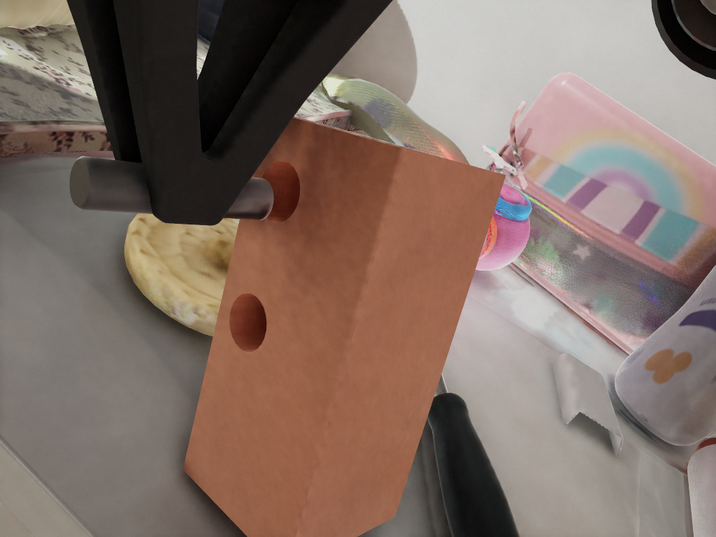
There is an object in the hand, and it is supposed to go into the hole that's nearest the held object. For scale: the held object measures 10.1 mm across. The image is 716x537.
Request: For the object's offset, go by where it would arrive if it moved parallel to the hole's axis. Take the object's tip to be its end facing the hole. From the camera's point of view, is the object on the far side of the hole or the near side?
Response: The far side
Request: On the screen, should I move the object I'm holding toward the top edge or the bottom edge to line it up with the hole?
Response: top
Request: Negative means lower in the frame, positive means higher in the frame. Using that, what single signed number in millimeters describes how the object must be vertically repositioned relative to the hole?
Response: +2.4 mm
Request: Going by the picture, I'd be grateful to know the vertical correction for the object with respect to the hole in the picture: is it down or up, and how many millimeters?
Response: Up, 2.4 mm
